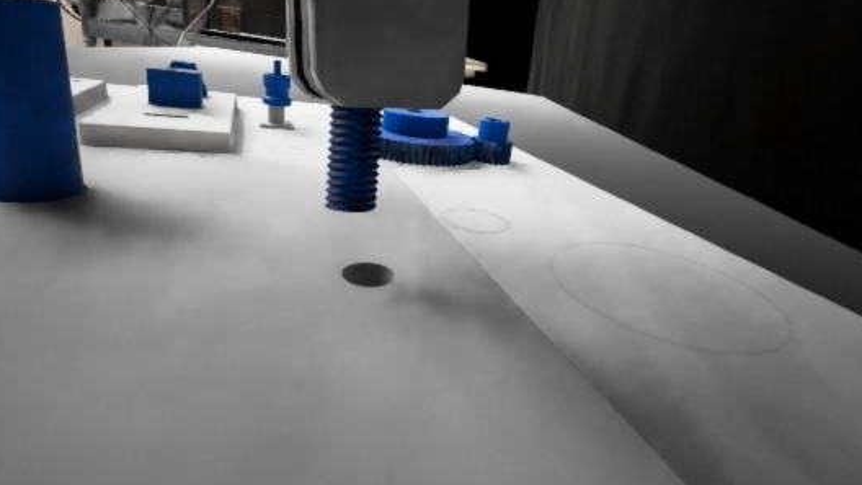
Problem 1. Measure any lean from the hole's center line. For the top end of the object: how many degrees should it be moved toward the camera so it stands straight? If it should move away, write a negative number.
+7°

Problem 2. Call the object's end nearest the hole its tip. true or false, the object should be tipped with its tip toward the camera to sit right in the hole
false

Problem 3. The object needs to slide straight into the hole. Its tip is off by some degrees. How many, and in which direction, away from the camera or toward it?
7 degrees, toward the camera.

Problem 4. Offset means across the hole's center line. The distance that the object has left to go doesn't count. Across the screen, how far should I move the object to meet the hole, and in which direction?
3.8 mm to the right

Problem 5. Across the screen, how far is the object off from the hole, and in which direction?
3.8 mm to the left

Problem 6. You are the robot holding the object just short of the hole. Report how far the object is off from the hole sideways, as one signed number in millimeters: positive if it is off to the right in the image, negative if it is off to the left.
-3.8 mm
